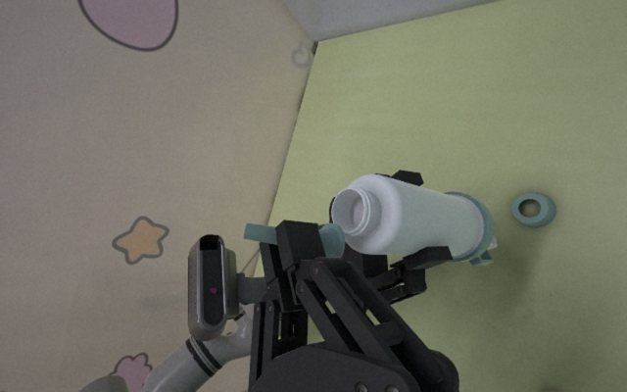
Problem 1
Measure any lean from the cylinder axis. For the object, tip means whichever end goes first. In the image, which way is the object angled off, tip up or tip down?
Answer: Tip down
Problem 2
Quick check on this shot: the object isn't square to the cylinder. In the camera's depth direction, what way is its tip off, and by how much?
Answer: Toward the camera, 3.6°
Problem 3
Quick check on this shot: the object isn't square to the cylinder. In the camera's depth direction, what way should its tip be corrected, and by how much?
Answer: Away from the camera, 3.6°
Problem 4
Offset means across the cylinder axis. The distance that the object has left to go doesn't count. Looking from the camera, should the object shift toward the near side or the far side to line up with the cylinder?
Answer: Near side
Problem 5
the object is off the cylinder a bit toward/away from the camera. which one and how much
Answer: away, 7.7 mm
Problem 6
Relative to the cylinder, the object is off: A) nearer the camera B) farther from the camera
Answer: B
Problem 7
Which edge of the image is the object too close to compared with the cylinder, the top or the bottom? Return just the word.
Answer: bottom
